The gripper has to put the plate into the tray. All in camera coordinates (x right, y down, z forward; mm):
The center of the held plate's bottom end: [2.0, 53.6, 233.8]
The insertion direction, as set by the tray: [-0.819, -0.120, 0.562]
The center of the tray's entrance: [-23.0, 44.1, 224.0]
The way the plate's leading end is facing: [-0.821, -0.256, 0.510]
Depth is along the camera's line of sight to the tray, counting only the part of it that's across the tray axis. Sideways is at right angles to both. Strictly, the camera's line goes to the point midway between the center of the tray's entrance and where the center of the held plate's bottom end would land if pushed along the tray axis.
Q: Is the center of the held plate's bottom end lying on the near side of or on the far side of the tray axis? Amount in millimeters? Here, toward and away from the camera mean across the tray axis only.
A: Far side, 23.5 mm
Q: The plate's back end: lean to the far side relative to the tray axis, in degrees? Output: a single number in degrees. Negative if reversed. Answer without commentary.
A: 5
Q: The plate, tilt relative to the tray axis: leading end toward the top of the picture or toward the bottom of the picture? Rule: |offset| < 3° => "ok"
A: Up
